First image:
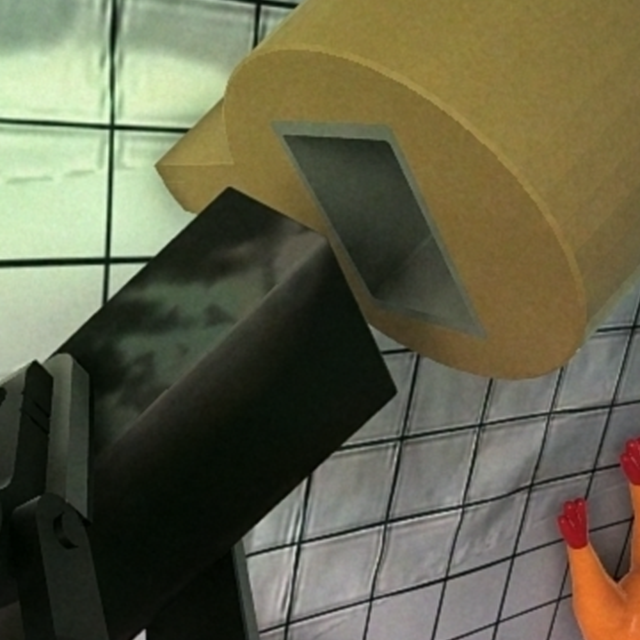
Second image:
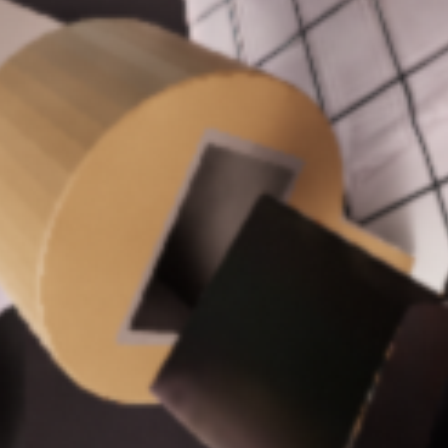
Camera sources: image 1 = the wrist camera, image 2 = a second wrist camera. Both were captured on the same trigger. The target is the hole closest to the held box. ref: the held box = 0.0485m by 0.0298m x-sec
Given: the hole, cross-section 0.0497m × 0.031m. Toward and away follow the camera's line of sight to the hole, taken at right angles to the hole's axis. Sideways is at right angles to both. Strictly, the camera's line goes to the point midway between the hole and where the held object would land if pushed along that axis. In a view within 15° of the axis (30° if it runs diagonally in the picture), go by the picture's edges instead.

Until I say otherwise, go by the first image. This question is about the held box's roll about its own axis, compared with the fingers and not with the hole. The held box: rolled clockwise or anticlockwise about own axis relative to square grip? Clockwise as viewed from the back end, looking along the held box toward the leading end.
Clockwise

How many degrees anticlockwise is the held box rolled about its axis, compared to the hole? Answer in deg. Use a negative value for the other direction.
-10.2

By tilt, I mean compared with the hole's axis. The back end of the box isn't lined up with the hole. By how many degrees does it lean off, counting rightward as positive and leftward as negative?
-3.2°

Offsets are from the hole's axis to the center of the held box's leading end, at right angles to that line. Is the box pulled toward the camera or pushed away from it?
pulled

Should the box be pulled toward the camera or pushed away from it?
pushed

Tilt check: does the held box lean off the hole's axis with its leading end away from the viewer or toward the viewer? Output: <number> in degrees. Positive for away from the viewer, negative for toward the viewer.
-5.2

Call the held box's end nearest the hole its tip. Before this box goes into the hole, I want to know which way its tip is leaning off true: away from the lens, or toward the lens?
Toward the lens
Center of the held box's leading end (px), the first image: [319, 291]
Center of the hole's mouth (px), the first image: [379, 231]
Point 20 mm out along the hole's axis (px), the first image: [316, 297]
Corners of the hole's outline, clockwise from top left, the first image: [281, 133], [388, 140], [476, 328], [372, 297]
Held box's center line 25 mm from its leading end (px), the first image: [228, 376]
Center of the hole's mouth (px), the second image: [215, 246]
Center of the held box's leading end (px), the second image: [242, 300]
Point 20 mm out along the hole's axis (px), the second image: [263, 282]
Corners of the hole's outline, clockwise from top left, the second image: [208, 140], [295, 170], [221, 337], [126, 330]
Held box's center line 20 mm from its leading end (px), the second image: [305, 345]
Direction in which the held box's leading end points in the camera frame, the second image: [-0.72, -0.36, 0.59]
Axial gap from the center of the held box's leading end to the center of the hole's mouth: 21.2 mm
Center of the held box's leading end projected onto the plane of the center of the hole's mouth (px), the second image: [193, 260]
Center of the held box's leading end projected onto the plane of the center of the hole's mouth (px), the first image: [388, 218]

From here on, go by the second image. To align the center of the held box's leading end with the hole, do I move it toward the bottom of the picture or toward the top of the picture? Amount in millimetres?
6.1 mm up

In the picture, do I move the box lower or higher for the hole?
Move it higher in the picture.
